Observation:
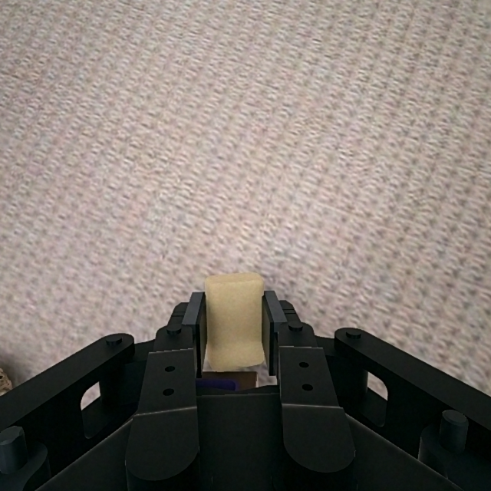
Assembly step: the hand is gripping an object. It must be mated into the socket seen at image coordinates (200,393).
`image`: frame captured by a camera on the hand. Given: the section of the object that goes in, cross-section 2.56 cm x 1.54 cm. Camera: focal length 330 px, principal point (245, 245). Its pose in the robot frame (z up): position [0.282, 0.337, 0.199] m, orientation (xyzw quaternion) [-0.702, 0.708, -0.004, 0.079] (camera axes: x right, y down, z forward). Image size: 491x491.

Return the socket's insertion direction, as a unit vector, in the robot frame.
[-0.95, -0.03, -0.31]
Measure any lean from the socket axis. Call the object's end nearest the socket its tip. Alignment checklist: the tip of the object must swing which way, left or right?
right
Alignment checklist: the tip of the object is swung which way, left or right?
left
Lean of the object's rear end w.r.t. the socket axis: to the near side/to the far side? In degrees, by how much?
Near side, 2°
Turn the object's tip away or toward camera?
toward
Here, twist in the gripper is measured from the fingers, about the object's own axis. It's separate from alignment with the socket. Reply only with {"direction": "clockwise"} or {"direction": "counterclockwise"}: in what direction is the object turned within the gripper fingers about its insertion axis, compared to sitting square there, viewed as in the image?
{"direction": "counterclockwise"}
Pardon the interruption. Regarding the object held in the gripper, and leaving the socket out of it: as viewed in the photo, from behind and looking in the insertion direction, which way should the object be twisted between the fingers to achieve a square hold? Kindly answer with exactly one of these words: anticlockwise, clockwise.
clockwise
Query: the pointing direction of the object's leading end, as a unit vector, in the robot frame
[-0.94, 0.03, -0.33]
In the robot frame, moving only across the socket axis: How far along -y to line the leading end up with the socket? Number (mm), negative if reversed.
-11.5
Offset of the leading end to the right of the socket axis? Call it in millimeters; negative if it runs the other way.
16.3
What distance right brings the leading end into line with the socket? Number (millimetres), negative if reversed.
-16.3
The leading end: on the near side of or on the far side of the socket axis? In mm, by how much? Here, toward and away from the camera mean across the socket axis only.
Far side, 19.6 mm
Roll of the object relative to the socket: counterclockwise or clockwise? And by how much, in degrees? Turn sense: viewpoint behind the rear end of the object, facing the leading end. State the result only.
Counterclockwise, 23°
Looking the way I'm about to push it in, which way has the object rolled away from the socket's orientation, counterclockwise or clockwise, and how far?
Counterclockwise, 23°.
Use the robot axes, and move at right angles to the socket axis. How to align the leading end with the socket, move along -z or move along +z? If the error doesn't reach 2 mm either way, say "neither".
+z
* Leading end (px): (235, 361)
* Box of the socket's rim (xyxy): [164, 380, 235, 407]
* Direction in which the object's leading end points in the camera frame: [0.00, 0.98, 0.22]
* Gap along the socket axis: 0.8 mm
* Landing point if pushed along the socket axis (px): (235, 362)
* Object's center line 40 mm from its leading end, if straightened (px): (229, 280)
